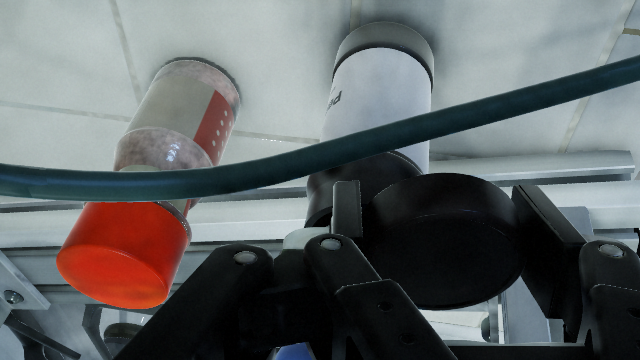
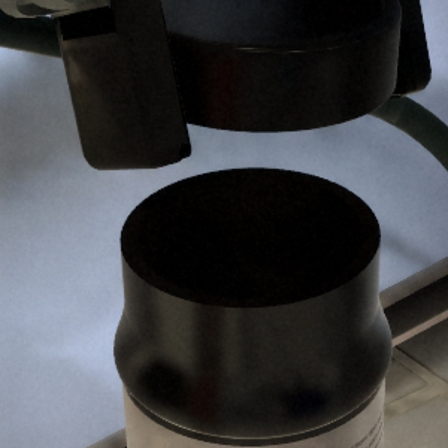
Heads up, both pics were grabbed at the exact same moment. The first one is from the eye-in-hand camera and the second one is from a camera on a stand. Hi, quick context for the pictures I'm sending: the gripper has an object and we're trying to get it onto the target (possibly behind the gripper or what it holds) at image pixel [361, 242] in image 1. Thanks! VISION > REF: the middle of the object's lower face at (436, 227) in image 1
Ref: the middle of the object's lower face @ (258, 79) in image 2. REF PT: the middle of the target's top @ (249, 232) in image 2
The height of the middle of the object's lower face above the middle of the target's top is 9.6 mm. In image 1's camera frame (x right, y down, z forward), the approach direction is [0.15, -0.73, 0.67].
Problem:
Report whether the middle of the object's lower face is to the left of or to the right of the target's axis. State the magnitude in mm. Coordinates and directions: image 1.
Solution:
22.8 mm right

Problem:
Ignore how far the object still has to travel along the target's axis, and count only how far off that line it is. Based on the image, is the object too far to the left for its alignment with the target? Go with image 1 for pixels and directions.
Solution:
No

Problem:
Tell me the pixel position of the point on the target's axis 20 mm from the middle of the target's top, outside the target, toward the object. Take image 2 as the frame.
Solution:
(247, 119)

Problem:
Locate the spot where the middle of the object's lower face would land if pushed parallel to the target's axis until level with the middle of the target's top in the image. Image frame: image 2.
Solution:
(258, 130)

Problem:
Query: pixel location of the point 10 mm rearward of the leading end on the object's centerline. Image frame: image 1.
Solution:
(440, 255)

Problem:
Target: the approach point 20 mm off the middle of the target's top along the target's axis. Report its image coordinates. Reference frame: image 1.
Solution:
(355, 294)

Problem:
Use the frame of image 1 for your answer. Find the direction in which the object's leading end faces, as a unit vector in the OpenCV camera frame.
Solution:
[0.05, -0.70, 0.71]

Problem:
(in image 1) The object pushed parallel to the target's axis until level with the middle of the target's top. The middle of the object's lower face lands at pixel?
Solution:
(436, 202)

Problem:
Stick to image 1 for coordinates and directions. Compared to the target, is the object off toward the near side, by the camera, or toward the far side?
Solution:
Toward the near side, 23.1 mm.

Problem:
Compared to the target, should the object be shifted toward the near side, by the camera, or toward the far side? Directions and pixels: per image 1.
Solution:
Toward the far side, 23.1 mm.

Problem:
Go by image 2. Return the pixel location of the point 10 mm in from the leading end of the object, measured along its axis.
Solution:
(260, 21)

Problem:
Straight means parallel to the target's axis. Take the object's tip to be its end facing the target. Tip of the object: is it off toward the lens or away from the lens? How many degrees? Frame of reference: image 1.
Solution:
Away from the lens, 2°

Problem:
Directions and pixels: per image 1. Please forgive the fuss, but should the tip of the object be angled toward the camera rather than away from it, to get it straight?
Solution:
Yes

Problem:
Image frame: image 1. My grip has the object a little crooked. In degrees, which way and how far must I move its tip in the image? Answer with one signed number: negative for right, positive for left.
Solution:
-6°

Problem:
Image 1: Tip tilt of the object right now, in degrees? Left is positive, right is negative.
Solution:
+6°
